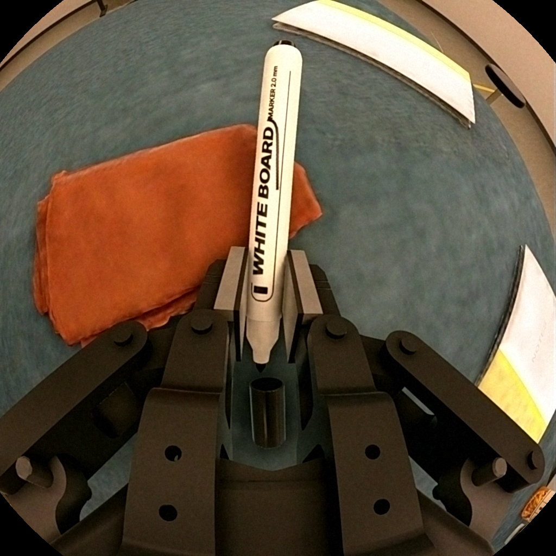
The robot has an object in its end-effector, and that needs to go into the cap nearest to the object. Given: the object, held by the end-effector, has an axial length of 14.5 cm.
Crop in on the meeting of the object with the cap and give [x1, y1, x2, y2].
[210, 310, 320, 420]
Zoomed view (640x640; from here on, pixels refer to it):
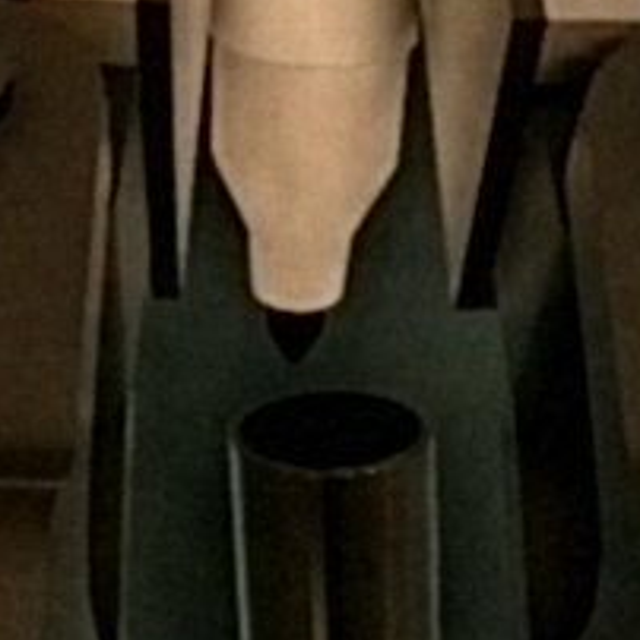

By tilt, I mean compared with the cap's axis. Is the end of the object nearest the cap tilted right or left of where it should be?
left

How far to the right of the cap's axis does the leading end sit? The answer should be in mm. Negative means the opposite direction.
-2.5

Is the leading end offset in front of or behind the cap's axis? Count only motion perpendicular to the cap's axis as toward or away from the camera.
behind

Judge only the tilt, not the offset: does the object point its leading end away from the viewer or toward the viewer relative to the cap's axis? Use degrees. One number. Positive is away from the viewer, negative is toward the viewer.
10.4

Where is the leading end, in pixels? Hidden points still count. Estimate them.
(293, 356)

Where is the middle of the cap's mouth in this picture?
(330, 428)

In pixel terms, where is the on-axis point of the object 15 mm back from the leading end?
(303, 178)

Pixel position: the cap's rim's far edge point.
(328, 392)

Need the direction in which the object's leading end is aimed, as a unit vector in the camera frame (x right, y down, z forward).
[-0.07, 0.98, 0.19]

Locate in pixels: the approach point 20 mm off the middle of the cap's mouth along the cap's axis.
(322, 173)

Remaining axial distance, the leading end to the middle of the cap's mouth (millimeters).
5.1 mm

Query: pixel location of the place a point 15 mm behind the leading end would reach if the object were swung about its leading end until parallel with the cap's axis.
(286, 165)

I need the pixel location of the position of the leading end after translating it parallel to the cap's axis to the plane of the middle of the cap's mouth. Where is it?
(296, 416)
